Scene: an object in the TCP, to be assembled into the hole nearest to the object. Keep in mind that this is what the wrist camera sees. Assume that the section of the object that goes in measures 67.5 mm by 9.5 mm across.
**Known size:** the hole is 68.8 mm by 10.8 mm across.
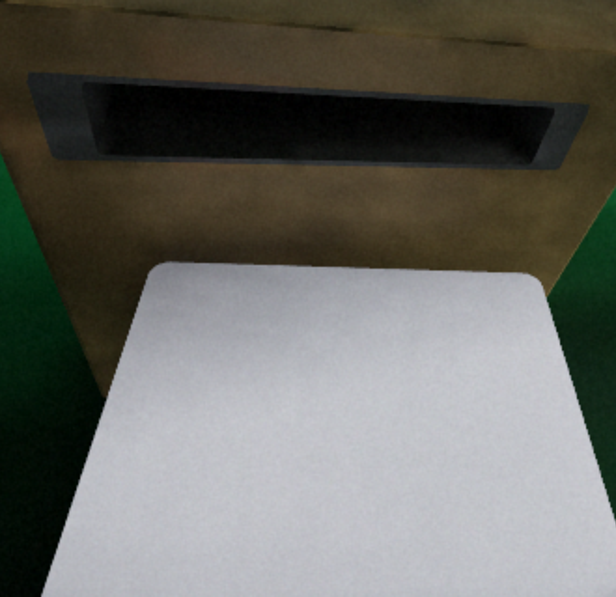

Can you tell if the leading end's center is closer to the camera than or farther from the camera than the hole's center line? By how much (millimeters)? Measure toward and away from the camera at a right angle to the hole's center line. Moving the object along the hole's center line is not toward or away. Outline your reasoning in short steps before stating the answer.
Leading end at [349, 283], hole at [341, 130]
Gap along the axis ≈ 7.4 mm
Pushed straight in, it lands at [342, 254]
Its miss has a component of 119.7 px farther from the camera
Scale that way ≈ 4.61 px/mm
Offset = 119.7 / 4.61 = 26.0 mm
Final answer: 26.0 mm farther
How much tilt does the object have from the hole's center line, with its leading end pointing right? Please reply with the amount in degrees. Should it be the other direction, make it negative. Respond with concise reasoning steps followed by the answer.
Leading end at [349, 283]
30 mm back along its center line: [348, 441]
If it were straight, that would be at [384, 436]
The difference has a component of 36.0 px left
At about 6.96 px/mm, that's 36.0 / 6.96 = 5.2 mm
Its tail end leans asin(5.2 / 30) = 10° that way, so its leading end points right
Final answer: +10
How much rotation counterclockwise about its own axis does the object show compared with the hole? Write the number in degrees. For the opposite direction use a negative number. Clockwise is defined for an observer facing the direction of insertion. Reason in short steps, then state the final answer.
Across its leading end, its midline runs from [162, 278] to [527, 288]
Matched to the hole, that would run from [158, 266] to [521, 299]
So it's rolled about 5° counterclockwise
Final answer: +5
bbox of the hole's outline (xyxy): [79, 81, 557, 165]
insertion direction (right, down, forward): [-0.19, -0.75, 0.63]
